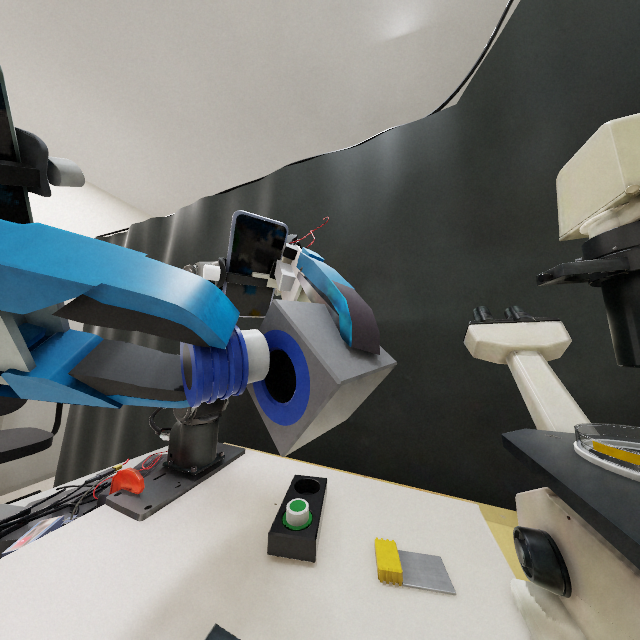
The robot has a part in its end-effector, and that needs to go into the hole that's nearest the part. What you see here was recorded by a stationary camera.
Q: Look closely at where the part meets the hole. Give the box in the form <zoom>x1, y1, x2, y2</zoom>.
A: <zoom>130, 270, 320, 460</zoom>
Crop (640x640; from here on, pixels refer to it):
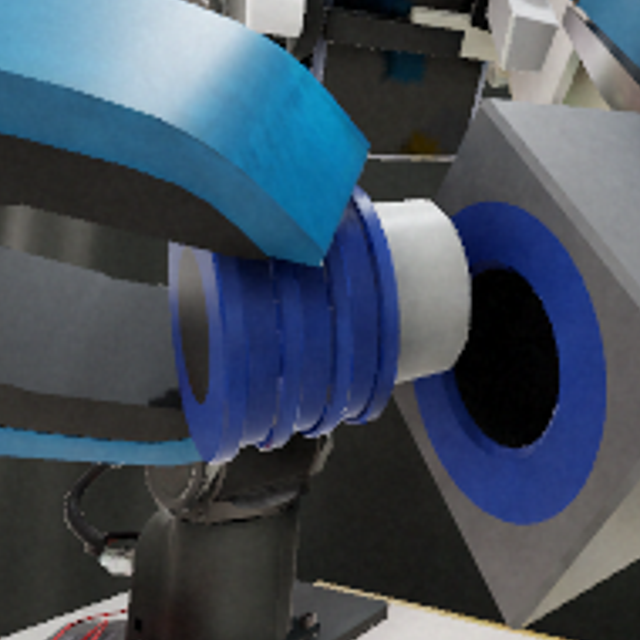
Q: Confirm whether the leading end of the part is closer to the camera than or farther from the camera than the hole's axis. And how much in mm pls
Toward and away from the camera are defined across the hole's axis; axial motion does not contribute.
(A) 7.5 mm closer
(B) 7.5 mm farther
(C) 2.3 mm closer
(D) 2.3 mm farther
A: B
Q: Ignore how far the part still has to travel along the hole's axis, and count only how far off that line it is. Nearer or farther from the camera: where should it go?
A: nearer
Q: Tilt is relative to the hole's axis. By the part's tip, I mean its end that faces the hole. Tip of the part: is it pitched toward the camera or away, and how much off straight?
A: Toward, 8°
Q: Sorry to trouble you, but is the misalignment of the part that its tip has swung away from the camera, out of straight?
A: No
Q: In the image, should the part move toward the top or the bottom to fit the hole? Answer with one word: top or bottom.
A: bottom
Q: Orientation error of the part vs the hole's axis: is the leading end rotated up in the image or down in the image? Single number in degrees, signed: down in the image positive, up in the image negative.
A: -1
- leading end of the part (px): [432, 284]
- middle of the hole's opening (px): [493, 358]
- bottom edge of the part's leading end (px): [445, 370]
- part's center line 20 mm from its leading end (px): [322, 302]
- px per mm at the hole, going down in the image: 5.6
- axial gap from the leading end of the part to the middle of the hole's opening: 5.9 mm
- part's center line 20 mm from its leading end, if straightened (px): [327, 297]
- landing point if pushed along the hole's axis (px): [459, 281]
